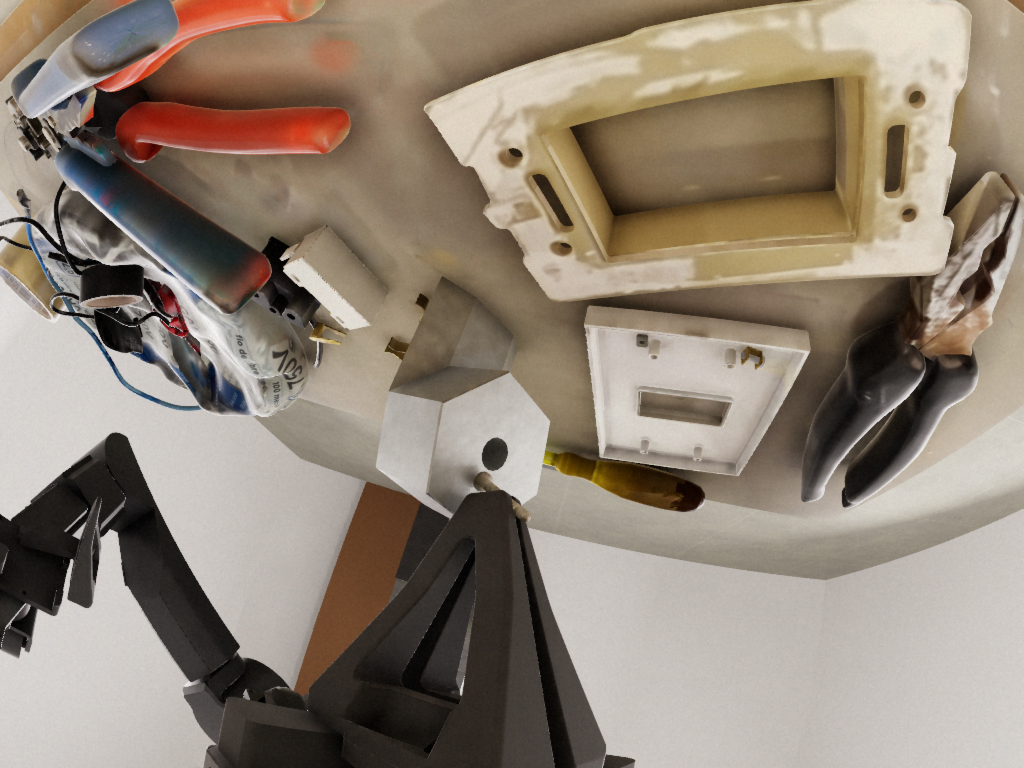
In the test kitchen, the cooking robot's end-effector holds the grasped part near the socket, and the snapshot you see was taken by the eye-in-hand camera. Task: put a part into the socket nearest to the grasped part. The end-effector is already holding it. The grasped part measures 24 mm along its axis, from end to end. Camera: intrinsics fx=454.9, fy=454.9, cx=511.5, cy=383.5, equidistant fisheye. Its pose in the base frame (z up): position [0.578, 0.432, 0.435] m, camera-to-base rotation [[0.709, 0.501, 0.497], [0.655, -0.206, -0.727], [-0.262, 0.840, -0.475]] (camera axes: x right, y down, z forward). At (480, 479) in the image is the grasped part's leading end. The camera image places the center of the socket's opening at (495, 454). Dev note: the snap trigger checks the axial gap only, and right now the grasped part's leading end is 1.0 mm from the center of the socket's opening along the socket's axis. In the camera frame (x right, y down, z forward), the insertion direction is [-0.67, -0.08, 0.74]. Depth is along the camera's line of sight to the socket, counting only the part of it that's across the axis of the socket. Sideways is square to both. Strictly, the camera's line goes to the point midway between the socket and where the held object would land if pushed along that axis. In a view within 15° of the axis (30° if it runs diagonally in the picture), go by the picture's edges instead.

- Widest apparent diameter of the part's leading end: 20 px
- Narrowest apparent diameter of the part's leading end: 15 px
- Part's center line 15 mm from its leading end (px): (508, 502)
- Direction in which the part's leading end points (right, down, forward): [-0.57, -0.28, 0.77]
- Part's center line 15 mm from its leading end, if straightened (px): (513, 491)
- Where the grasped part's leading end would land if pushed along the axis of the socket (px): (478, 478)
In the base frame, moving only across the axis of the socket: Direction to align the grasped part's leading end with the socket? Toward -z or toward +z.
-z
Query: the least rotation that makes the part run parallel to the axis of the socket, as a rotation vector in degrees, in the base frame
[-13, 2, 1]
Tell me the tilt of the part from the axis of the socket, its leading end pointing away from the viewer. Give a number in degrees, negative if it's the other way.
1
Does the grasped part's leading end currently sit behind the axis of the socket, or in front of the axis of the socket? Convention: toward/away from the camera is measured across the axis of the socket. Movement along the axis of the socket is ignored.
In front
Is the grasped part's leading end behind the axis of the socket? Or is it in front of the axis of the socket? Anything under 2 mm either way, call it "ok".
In front
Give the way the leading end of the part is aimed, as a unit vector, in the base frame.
[-0.16, -0.88, -0.45]
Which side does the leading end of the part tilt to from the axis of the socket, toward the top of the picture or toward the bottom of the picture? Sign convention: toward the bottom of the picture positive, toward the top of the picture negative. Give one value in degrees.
-13
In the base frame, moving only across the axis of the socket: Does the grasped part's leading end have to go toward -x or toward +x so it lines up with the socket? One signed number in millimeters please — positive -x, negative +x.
-1.9
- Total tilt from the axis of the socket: 13°
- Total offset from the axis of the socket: 9.4 mm
